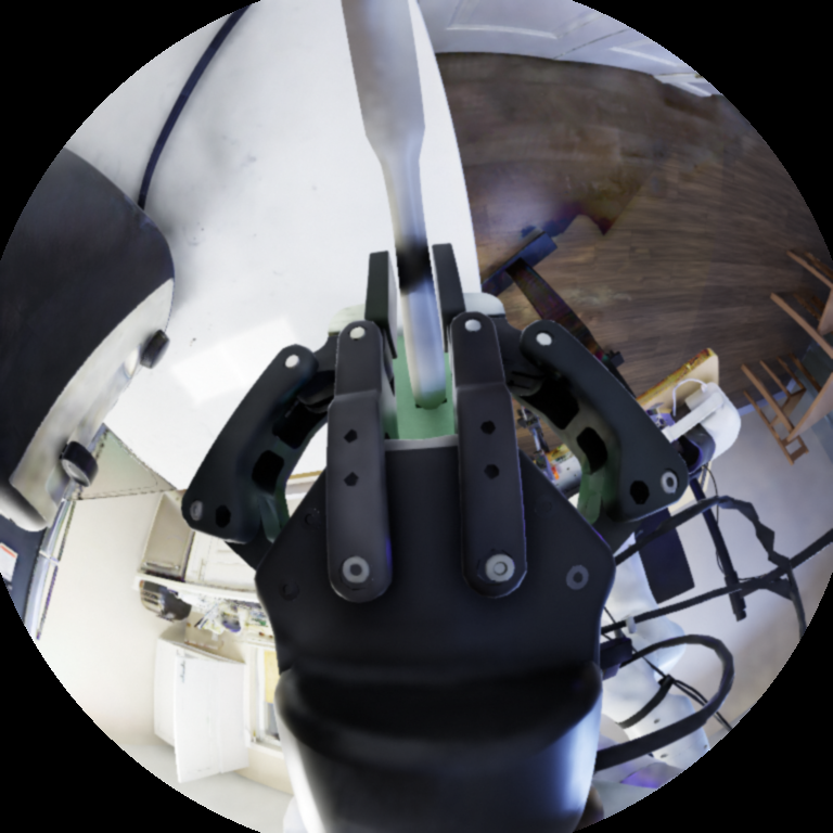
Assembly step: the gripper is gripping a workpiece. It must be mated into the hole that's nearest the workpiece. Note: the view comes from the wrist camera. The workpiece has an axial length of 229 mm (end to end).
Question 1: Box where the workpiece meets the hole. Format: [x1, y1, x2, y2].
[360, 320, 490, 450]
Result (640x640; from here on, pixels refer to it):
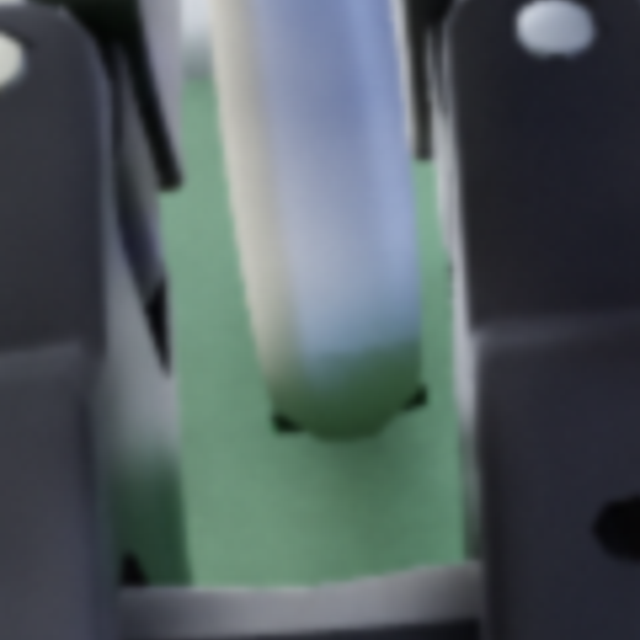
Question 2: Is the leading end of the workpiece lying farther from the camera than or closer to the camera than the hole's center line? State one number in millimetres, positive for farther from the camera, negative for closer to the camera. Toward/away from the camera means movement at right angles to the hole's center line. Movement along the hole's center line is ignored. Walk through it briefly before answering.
Leading end at (349, 433), hole at (349, 412)
Gap along the axis ≈ 2.3 mm
Pushed straight in, it lands at (352, 447)
Its miss has a component of 34.9 px closer to the camera
Scale that way ≈ 6.41 px/mm
Offset = 34.9 / 6.41 = 5.4 mm
Final answer: -5.4
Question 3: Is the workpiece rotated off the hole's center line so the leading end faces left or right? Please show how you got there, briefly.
Leading end at (349, 433)
30 mm back along its center line: (324, 221)
If it were straight, that would be at (293, 224)
The difference has a component of 30.5 px right
At about 10.41 px/mm, that's 30.5 / 10.41 = 2.9 mm
Its back end leans asin(2.9 / 30) = 6° that way, so its leading end points left
Final answer: left
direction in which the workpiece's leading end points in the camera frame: [0.11, 0.66, 0.74]
